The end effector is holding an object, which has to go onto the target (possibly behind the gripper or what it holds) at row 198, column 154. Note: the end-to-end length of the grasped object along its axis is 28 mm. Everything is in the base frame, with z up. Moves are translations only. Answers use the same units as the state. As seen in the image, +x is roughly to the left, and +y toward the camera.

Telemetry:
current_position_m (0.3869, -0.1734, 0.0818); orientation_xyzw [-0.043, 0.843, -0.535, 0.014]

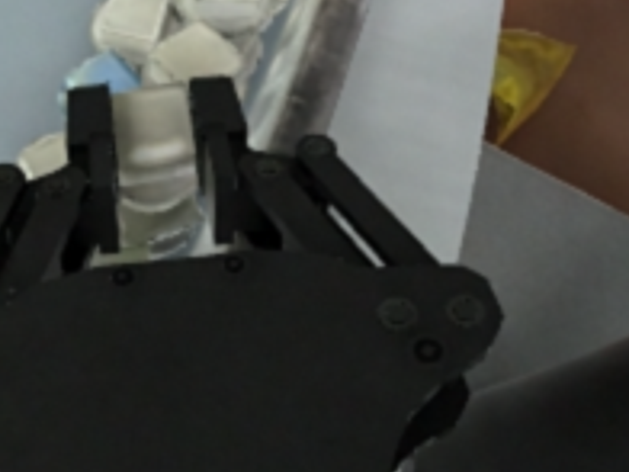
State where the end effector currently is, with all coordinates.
(0.3869, -0.1734, 0.0818)
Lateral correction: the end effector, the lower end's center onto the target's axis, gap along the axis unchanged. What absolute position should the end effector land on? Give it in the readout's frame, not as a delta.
(0.3849, -0.1756, 0.0818)
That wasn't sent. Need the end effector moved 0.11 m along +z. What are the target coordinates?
(0.3869, -0.1734, 0.1918)
